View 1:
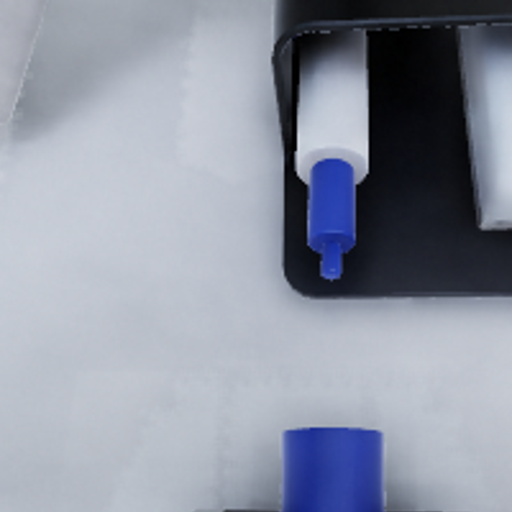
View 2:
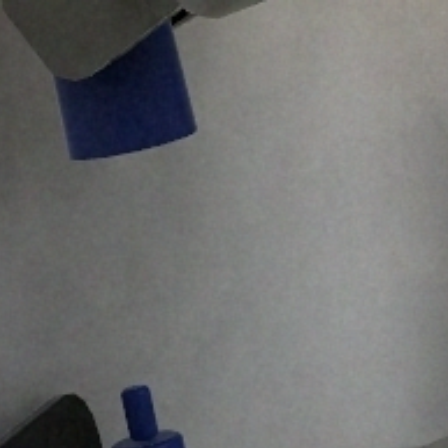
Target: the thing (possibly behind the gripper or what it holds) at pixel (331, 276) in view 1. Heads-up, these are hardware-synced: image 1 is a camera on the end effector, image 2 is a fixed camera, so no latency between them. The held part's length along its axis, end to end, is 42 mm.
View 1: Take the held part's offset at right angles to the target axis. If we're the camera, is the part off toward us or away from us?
toward us
